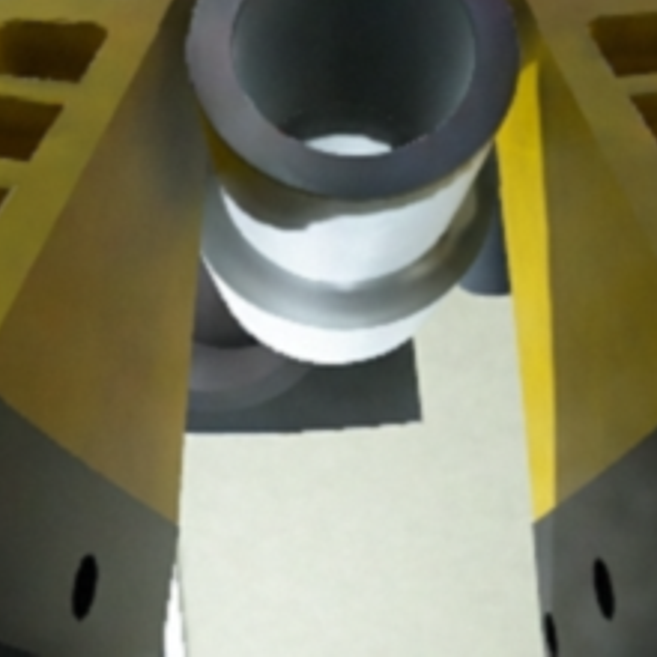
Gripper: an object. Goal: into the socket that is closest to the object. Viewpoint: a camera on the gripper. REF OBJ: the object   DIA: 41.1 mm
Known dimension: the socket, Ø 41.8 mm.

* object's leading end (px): (332, 252)
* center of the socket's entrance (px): (200, 290)
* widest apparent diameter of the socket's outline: 225 px
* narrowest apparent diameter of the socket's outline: 201 px
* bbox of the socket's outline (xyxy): [91, 185, 313, 391]
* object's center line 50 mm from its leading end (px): (342, 163)
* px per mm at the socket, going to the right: 5.3
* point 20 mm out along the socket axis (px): (180, 311)
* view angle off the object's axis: 13°
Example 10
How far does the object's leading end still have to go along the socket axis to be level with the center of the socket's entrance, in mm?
Can't tell exactly when looking along the axis: about 0 to 14 mm. A look from the side would settle it.
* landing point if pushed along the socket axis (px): (333, 245)
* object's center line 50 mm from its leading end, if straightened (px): (326, 308)
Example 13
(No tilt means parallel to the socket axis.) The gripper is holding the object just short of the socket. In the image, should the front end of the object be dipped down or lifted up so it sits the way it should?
up
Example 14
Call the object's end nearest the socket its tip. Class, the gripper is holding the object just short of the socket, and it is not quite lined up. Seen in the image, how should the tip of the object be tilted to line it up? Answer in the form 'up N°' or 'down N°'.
up 22°
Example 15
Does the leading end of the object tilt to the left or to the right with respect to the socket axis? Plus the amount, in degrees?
left, 2°
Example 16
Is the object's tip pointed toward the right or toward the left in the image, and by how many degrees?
Toward the left, 2°
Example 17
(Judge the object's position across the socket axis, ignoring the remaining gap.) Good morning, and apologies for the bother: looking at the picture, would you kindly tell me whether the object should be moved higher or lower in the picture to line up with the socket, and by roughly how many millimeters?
Lower, by 10 mm
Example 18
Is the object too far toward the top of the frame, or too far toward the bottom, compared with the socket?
Too far toward the top
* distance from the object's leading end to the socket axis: 27 mm
